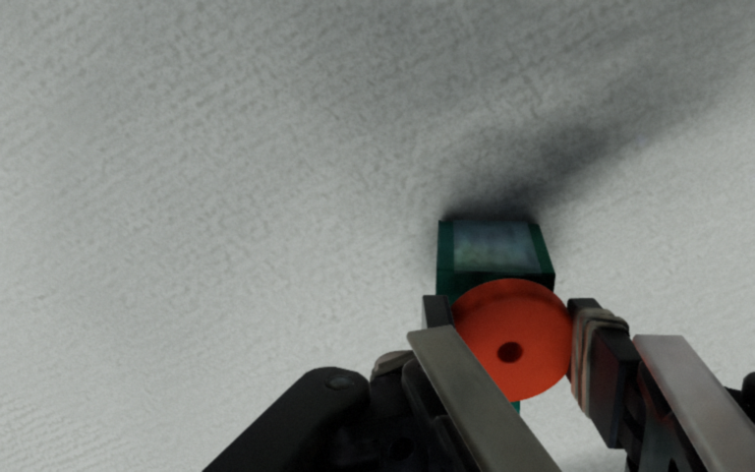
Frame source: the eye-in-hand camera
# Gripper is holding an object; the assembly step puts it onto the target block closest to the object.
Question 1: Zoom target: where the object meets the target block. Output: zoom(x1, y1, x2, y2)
zoom(390, 190, 620, 420)
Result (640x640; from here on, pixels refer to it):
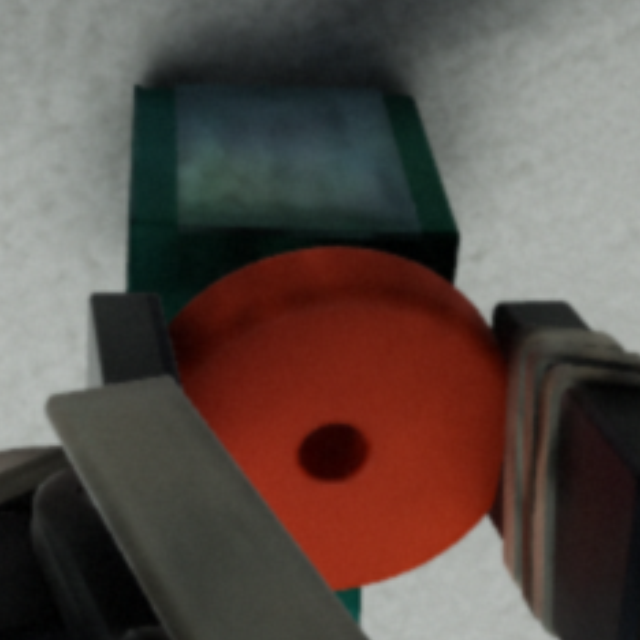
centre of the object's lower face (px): (315, 395)
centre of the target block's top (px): (287, 334)
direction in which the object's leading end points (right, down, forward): [-0.01, -0.46, 0.89]
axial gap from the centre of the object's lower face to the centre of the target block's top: 0.0161 m
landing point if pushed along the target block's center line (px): (304, 314)
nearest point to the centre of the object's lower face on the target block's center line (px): (297, 416)

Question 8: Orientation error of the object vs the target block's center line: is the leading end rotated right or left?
left

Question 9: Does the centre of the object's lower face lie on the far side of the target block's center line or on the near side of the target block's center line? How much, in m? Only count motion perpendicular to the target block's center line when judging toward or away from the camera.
0.0022 m to the near side

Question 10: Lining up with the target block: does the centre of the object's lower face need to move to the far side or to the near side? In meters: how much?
0.0022 m to the far side

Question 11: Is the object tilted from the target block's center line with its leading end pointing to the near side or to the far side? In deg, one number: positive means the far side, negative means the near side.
-4.3
